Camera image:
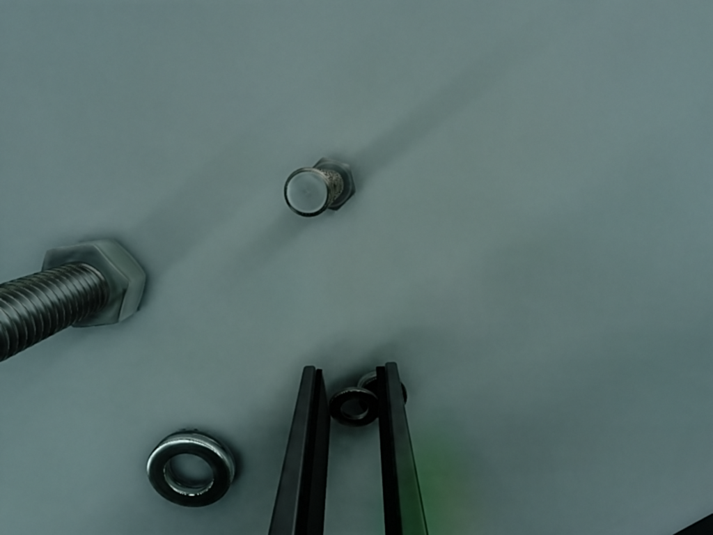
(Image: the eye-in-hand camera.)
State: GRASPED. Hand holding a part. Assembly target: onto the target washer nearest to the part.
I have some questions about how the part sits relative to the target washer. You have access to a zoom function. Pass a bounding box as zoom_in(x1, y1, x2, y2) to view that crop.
zoom_in(260, 320, 460, 520)
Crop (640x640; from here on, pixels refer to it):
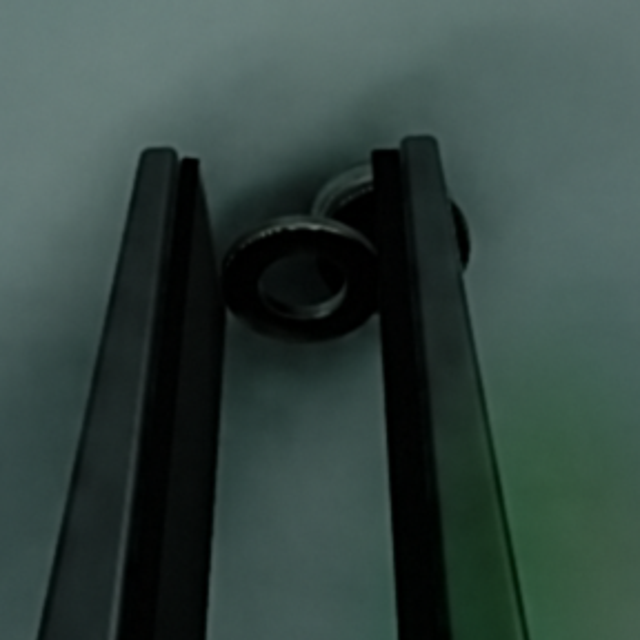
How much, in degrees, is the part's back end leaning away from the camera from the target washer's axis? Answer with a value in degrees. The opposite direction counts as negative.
+11
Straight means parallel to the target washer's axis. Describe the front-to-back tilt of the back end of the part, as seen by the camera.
Leaning away from the camera
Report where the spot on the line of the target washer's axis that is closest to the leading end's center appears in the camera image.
(394, 273)
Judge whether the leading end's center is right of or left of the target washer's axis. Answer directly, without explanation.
left
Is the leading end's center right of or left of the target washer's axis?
left
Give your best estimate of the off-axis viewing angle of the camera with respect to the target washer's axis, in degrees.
35
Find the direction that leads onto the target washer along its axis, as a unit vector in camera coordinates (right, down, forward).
[0.01, -0.26, 0.97]
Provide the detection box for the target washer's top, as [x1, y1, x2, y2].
[314, 180, 471, 318]
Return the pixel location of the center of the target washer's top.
(392, 250)
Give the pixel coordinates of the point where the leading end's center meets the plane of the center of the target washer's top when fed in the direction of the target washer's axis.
(303, 251)
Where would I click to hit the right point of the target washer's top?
(471, 247)
